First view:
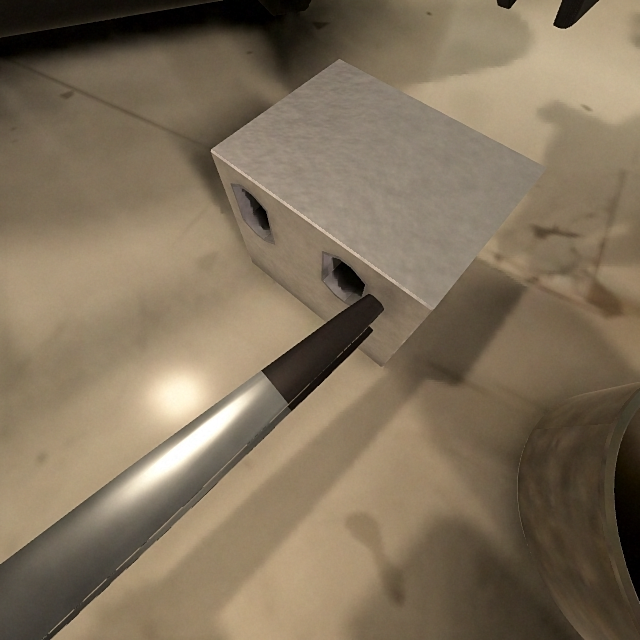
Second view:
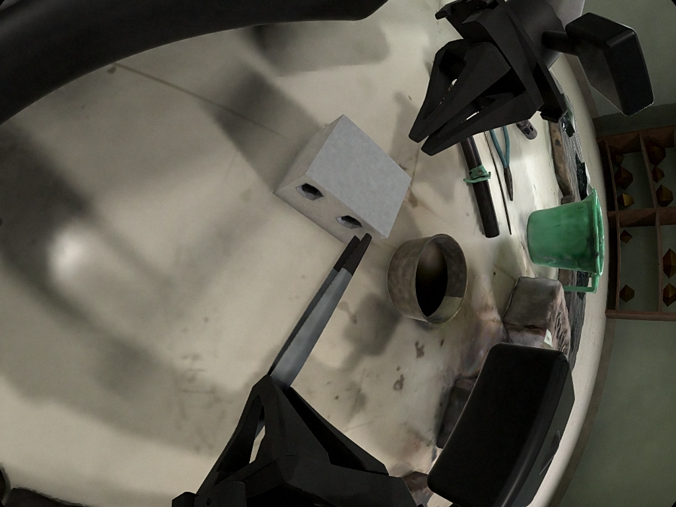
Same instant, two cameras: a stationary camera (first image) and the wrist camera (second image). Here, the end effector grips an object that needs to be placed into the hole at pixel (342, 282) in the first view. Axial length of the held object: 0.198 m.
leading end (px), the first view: (370, 314)
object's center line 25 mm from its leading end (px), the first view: (294, 378)
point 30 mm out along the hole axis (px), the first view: (266, 361)
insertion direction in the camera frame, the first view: [0.66, -0.70, 0.28]
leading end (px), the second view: (363, 236)
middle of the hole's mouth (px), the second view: (349, 222)
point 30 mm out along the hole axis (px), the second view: (330, 260)
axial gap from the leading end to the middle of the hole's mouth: 4 mm
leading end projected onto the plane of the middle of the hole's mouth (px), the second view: (365, 231)
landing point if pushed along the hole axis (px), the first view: (380, 303)
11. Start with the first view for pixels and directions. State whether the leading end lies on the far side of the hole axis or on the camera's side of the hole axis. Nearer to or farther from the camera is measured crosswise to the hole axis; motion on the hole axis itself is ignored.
camera's side
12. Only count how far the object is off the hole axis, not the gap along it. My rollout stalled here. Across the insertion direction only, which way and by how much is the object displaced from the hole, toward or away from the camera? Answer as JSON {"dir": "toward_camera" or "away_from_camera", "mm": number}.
{"dir": "toward_camera", "mm": 6}
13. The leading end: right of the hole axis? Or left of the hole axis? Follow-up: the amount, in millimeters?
11 mm right
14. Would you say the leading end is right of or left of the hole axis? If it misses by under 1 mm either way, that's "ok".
right
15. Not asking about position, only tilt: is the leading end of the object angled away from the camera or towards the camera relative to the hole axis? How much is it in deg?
1 deg away
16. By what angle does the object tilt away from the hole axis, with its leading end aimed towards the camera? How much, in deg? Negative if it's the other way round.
-1
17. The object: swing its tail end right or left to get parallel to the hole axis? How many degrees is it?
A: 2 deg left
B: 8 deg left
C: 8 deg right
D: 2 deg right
C
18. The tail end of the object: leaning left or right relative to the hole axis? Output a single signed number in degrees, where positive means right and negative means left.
-8
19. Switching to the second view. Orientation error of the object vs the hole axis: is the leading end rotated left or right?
right
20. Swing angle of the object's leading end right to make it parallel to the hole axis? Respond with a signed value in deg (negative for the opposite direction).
-5
